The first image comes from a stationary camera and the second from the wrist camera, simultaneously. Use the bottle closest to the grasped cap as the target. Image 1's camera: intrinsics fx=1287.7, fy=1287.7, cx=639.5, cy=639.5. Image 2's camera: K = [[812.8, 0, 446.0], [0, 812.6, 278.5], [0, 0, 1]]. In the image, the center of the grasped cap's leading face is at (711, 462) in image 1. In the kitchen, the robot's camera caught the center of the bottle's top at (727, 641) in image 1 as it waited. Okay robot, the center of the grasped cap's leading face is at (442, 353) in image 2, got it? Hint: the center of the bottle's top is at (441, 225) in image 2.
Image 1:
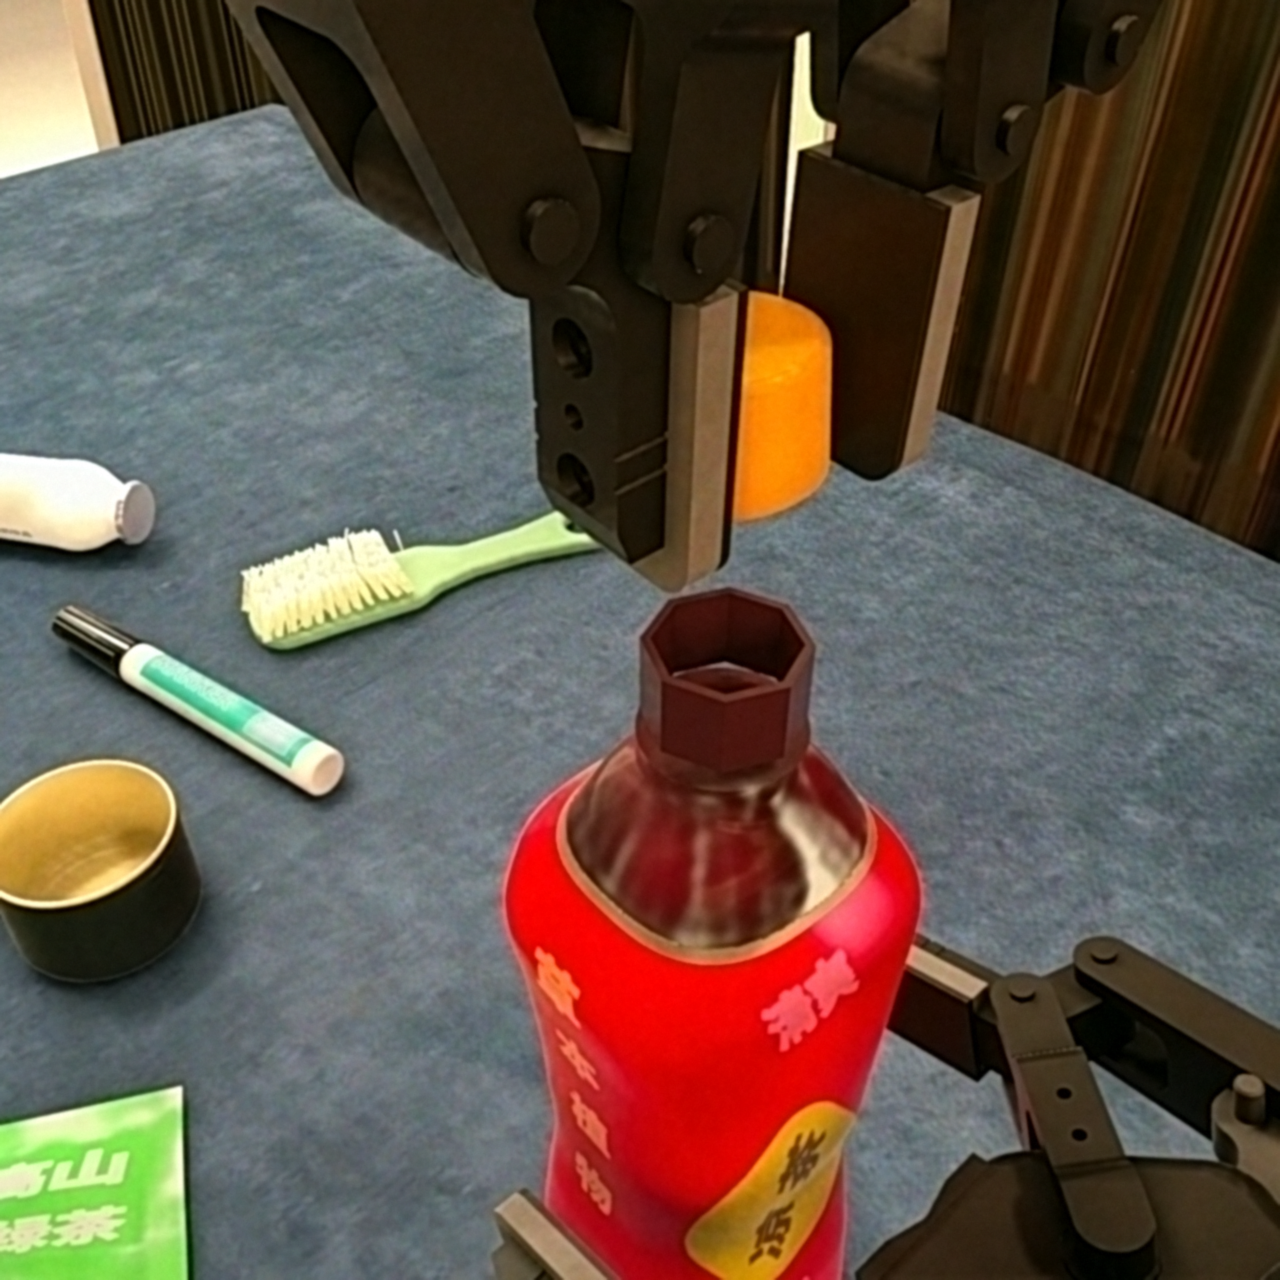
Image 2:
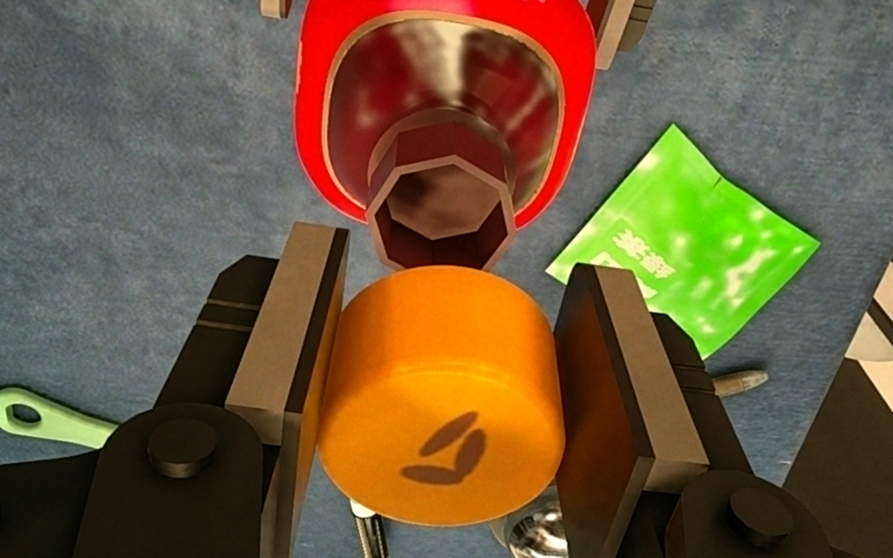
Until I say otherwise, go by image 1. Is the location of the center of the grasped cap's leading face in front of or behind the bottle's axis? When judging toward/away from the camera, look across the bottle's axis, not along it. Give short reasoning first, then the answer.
Image 1: leading end at (711, 462), bottle at (727, 641)
Image 2: leading end at (442, 353), bottle at (441, 225)
Let g be the gap along the axis, d the offset away from image 1's camera, and s the offset to the right in image 1
s ≈ -3.4 mm
In image 1 it looks 23.0 mm out along the axis: 0.76 g + 0.65 d + 0.01 s = 23.0
In image 2 it looks 0.2 mm across the axis (right is positive): -0.81 d - 0.58 s = 0.2
Solving: g = 28.4 mm, d = 2.2 mm
=> Behind
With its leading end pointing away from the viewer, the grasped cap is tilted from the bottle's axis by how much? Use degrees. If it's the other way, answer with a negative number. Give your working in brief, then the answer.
If it were straight, the grasped cap would be seen about 57° from end-on
It's seen about 61° from end-on
Its back end leans 61 - 57 = 4° away from the viewer, so its leading end points toward the viewer
=> -4
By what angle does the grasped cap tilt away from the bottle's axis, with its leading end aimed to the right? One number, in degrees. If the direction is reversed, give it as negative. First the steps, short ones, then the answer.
Leading end at (711, 462)
10 mm back along its center line: (709, 392)
If it were straight, that would be at (713, 394)
The difference has a component of 4.9 px to the left
At about 8.02 px/mm, that's 4.9 / 8.02 = 0.6 mm
Its back end leans asin(0.6 / 10) = 3° that way, so its leading end points to the right
=> 3
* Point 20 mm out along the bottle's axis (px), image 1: (733, 527)
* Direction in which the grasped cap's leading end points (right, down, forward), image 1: [0.06, 0.80, 0.60]
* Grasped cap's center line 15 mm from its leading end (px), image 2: (441, 437)
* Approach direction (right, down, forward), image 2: [0.00, -0.54, 0.84]
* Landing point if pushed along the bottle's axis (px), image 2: (442, 246)
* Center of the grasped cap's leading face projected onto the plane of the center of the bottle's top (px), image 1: (704, 630)
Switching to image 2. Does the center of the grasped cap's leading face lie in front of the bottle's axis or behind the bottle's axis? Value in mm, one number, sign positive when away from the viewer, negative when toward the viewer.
4.0
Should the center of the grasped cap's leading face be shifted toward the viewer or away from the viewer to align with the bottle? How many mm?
Toward, 4.0 mm
